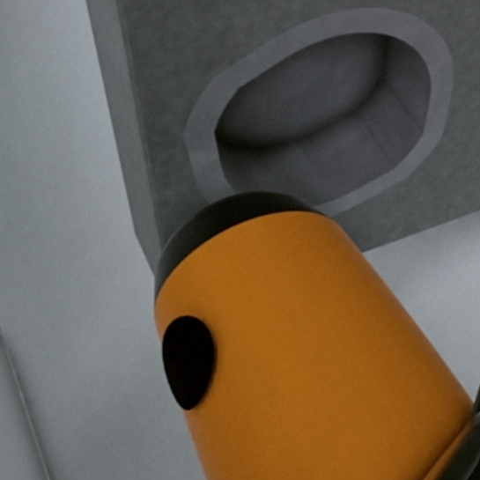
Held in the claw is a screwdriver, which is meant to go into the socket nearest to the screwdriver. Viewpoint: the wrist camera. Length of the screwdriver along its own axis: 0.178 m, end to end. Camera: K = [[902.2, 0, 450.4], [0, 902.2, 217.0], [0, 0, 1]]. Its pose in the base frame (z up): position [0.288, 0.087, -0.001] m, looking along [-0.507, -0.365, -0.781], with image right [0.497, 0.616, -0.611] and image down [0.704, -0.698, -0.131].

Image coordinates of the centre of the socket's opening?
(330, 127)

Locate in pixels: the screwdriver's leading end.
(234, 244)

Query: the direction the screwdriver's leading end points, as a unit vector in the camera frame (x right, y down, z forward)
[-0.50, -0.69, 0.52]

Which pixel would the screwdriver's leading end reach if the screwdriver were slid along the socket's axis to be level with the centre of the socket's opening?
(199, 178)

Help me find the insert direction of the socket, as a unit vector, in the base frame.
[-1.00, 0.00, 0.00]

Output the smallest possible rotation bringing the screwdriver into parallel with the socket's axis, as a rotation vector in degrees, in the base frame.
[0, 0, -1]

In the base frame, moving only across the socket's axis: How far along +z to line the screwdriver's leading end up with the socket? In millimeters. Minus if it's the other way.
-12.4

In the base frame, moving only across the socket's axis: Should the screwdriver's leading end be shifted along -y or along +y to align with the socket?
+y

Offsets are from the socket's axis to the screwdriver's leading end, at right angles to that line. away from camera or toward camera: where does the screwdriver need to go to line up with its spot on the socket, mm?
away from camera, 3.6 mm

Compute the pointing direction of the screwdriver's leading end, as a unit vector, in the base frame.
[-1.00, -0.02, 0.00]

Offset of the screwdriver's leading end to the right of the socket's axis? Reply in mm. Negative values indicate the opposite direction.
-16.7
